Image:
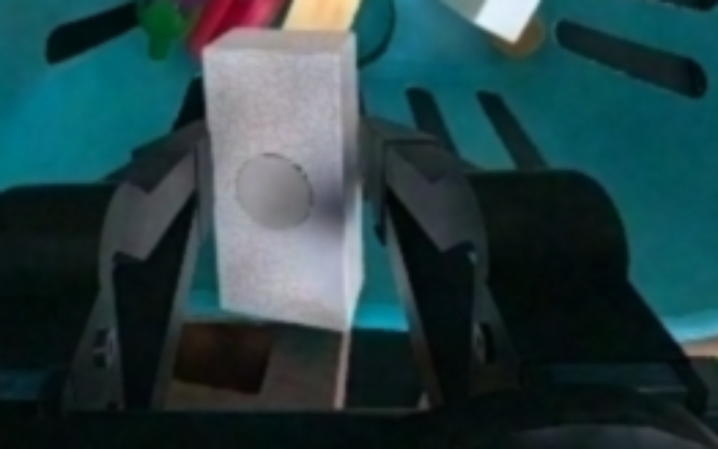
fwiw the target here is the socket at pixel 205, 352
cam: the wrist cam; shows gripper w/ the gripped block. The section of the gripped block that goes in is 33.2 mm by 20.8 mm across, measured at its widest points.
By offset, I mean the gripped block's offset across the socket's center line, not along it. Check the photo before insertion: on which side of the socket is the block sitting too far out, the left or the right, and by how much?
The right, 23 mm
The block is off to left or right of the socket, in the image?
Right
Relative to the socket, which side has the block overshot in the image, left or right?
Right
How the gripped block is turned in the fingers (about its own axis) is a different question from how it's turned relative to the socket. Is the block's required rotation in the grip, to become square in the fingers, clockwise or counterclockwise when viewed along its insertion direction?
Counterclockwise
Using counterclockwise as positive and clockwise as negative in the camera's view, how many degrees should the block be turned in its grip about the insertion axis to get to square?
+17.2°
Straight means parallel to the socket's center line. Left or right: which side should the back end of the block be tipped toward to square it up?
Right
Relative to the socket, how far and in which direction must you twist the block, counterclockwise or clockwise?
Twist it 6.9° counterclockwise.
